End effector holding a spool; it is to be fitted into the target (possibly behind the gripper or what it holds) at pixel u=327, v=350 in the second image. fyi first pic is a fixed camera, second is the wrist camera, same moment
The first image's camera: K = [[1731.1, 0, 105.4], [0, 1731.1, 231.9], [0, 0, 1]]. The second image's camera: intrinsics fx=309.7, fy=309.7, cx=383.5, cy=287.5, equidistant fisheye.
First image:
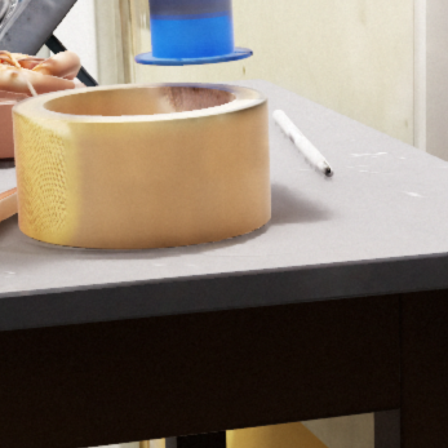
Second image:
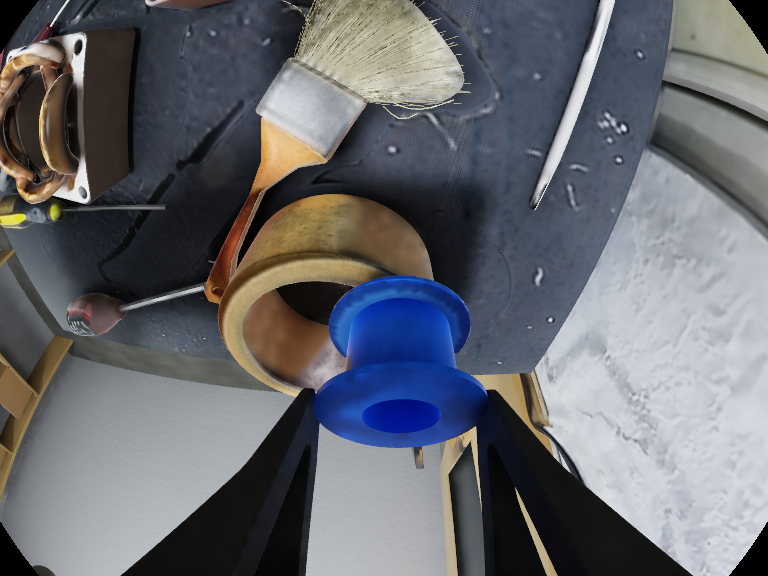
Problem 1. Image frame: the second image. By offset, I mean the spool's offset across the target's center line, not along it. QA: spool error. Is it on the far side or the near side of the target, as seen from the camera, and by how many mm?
Near side, 30.3 mm

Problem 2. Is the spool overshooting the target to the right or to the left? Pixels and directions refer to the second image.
right

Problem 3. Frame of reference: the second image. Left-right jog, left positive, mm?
28.3 mm

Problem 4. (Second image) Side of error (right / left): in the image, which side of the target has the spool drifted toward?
Right
